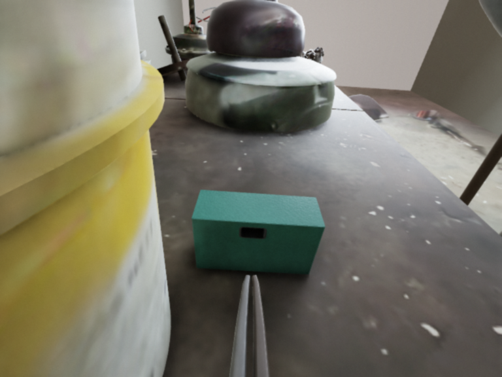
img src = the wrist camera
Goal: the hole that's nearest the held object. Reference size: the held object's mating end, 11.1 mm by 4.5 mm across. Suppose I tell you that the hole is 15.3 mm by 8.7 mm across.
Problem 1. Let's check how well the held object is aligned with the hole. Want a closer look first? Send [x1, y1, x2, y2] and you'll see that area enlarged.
[180, 187, 370, 377]
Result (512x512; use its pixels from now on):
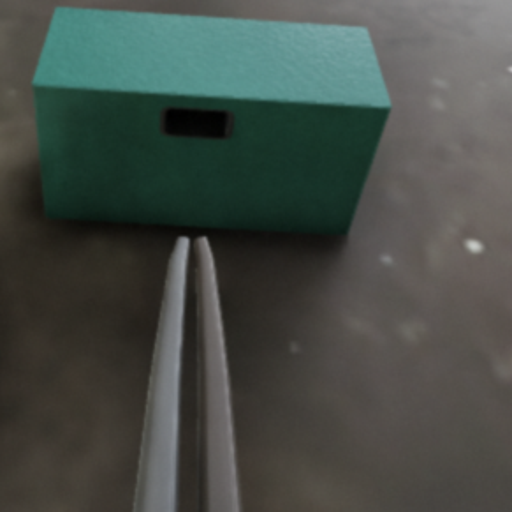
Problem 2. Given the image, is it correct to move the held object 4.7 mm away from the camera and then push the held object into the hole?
Not yet. Turn the held object 3 deg clockwise, as seen from its rear end. Then make that move, and guide it straight in.
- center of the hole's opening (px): (196, 123)
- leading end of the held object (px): (192, 239)
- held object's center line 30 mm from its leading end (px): (190, 415)
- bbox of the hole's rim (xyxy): [163, 108, 231, 138]
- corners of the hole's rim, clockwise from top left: (164, 108), (231, 112), (227, 138), (163, 134)
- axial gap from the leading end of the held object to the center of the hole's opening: 34.2 mm
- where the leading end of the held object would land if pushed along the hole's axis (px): (194, 109)
